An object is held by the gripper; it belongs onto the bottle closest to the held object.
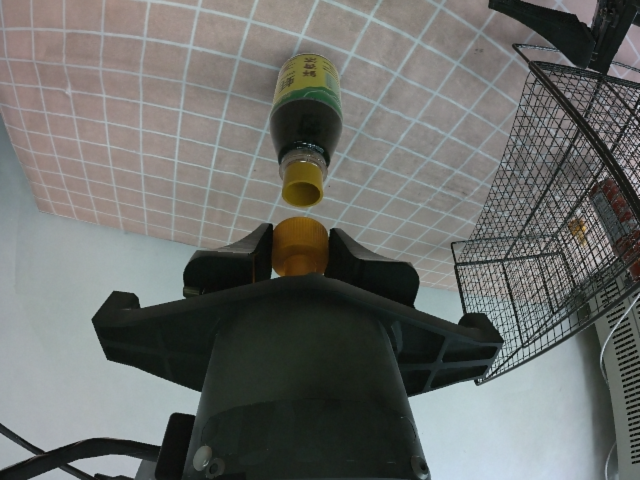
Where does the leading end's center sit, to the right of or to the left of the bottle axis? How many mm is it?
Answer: 0 mm

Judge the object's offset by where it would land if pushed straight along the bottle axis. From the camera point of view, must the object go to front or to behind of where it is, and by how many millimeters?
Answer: To front, 2 mm

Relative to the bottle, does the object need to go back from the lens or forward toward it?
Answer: Forward toward the lens, 2 mm.

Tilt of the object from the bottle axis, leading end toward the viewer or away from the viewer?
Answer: Away

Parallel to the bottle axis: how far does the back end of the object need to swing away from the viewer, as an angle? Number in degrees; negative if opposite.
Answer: +12.8

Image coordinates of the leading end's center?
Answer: (300, 237)

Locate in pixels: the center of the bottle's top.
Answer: (302, 194)

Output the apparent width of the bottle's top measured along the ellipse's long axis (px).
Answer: 42

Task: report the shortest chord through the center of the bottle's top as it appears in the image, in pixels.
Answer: 28

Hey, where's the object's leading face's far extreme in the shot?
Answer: (299, 257)

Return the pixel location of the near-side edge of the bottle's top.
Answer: (303, 179)

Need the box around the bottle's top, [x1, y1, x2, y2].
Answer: [281, 179, 323, 207]

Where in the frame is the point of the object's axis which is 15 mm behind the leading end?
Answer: (299, 257)

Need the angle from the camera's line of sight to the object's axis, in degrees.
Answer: 43.5

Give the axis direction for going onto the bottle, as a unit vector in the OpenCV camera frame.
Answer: [0.00, -0.83, 0.55]

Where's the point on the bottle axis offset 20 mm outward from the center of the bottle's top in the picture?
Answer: (301, 220)

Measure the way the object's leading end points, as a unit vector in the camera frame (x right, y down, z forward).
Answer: [-0.03, -0.69, 0.72]

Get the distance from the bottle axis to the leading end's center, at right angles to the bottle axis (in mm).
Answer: 2
